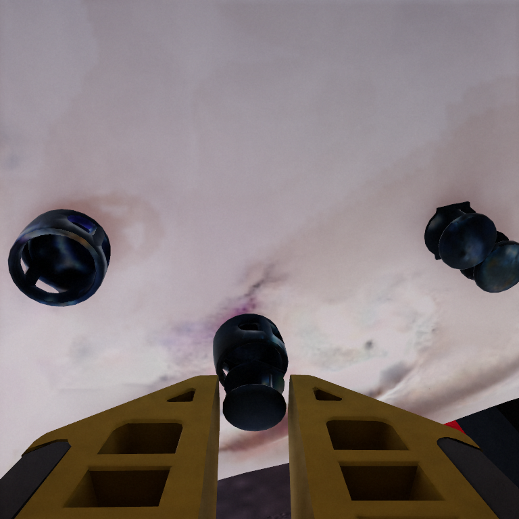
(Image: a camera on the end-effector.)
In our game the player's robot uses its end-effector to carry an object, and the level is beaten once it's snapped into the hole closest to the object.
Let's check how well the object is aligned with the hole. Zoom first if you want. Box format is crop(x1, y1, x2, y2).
crop(190, 320, 300, 430)
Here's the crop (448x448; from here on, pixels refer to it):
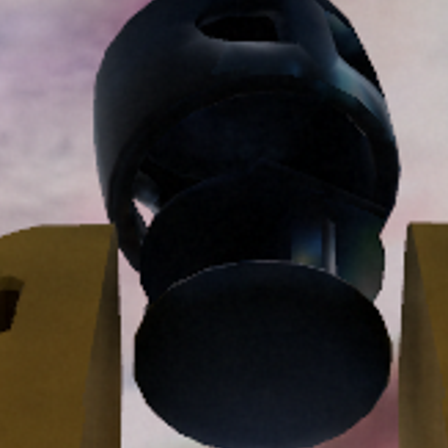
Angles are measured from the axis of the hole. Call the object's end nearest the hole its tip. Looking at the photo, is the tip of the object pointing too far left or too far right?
It's pointing too far right.
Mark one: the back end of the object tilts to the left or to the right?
left
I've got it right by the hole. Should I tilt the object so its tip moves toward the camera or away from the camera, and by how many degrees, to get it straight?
Tip away from the camera, 4°
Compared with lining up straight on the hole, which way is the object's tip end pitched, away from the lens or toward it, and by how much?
Toward the lens, 4°
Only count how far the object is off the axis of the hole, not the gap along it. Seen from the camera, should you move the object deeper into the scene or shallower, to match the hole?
Shallower
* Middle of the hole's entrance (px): (257, 197)
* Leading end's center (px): (262, 256)
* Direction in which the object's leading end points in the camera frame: [-0.01, -0.52, 0.85]
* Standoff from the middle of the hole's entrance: 1.7 mm
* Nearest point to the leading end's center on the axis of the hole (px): (261, 218)
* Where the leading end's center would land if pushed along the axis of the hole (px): (257, 235)
